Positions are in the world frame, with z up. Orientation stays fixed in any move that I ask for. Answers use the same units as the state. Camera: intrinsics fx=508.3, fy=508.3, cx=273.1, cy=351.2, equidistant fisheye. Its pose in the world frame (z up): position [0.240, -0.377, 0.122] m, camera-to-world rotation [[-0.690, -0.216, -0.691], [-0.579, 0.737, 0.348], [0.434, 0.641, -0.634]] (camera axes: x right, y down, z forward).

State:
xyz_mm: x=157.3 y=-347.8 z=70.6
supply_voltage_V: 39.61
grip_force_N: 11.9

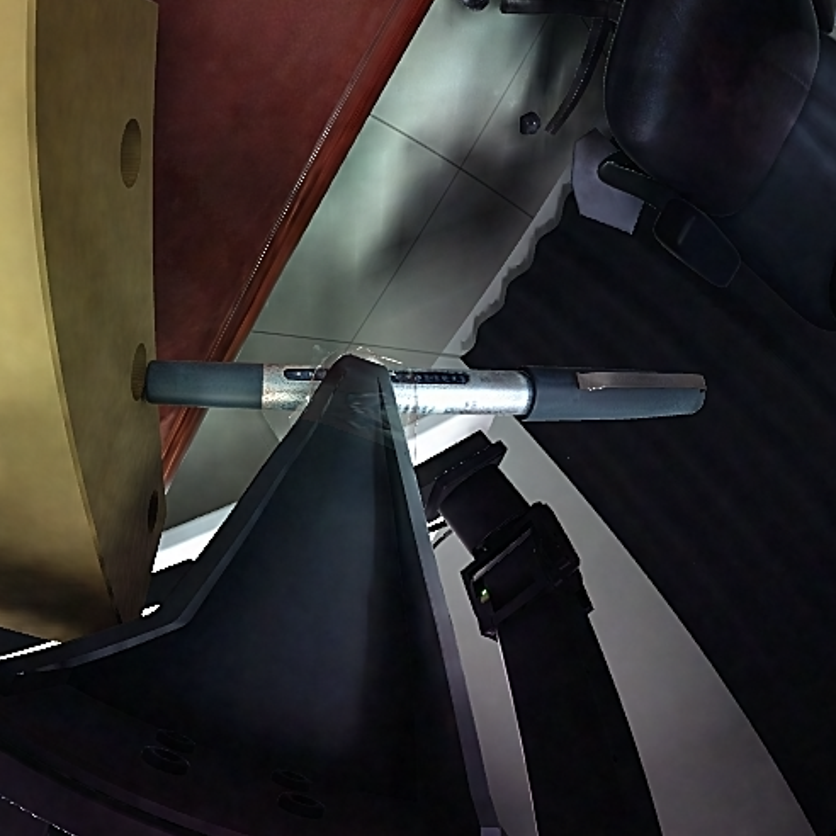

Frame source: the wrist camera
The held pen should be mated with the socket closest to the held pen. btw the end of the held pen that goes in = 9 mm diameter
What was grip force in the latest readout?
11.9 N
